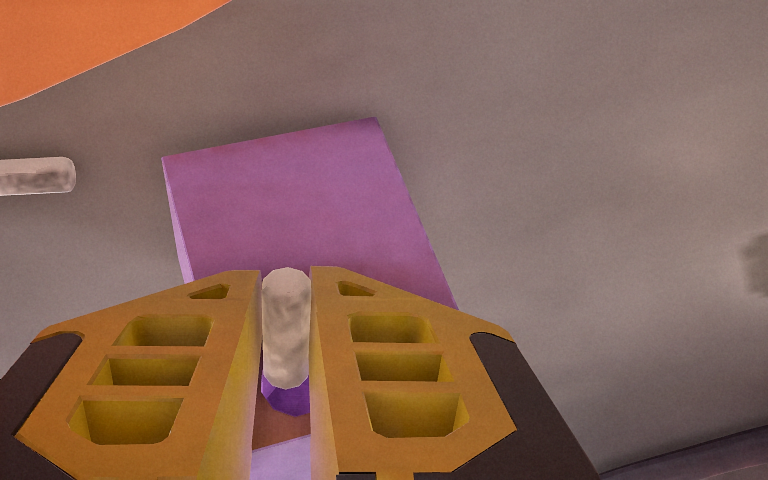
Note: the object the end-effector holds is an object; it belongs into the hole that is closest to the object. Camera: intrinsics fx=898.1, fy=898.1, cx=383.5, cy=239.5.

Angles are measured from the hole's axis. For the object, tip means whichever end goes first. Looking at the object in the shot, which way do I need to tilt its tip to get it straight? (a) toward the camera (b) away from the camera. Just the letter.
b
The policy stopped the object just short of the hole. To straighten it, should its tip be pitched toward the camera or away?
Its tip should be pitched away from the camera.
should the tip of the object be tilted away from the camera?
yes
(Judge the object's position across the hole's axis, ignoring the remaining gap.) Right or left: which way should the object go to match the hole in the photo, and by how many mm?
Right, 2 mm
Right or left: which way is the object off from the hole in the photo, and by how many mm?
Left, 2 mm
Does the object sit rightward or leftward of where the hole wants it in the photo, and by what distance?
Leftward, 2 mm
